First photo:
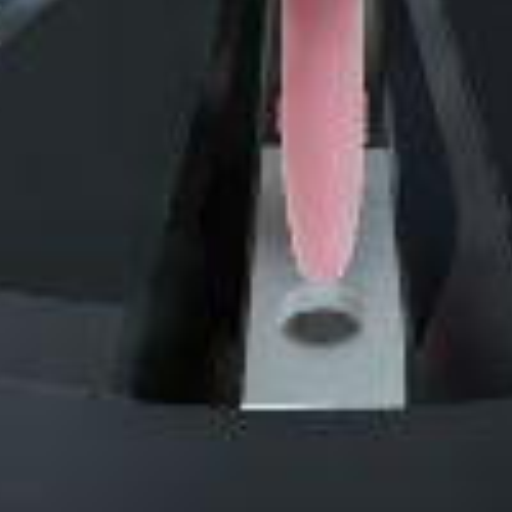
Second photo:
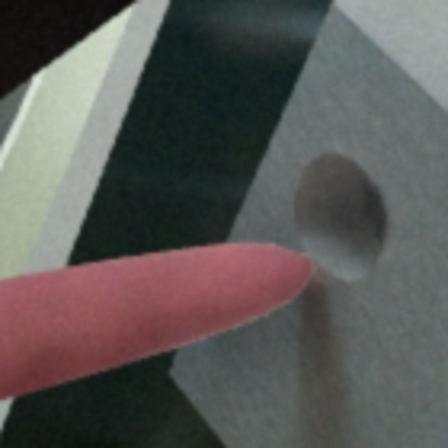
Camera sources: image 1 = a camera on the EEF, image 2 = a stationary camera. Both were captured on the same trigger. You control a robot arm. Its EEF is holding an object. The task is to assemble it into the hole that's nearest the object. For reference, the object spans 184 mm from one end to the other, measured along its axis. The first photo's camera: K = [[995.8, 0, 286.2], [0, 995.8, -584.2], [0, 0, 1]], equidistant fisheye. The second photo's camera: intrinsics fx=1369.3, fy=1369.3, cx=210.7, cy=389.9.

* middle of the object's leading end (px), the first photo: (323, 278)
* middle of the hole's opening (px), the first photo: (321, 314)
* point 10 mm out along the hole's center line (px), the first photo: (321, 290)
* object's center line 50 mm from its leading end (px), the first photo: (322, 108)
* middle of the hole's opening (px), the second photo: (338, 216)
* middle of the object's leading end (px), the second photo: (306, 266)
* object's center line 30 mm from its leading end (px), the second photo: (85, 320)
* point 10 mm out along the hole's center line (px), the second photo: (271, 227)
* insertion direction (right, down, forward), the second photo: [0.77, -0.20, 0.61]
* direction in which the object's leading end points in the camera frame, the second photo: [0.79, -0.23, 0.57]
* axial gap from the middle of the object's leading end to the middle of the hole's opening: 1.4 mm
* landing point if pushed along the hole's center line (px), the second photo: (315, 264)
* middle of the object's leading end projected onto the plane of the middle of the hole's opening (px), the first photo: (323, 281)
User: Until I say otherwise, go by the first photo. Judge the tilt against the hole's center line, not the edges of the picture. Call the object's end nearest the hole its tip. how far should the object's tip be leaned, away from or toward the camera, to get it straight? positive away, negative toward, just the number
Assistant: +3.1°
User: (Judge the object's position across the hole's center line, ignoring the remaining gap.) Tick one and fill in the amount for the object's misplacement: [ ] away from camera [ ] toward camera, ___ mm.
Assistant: Away from camera, 7.0 mm
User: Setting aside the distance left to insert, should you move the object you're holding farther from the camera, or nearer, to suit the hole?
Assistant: Nearer
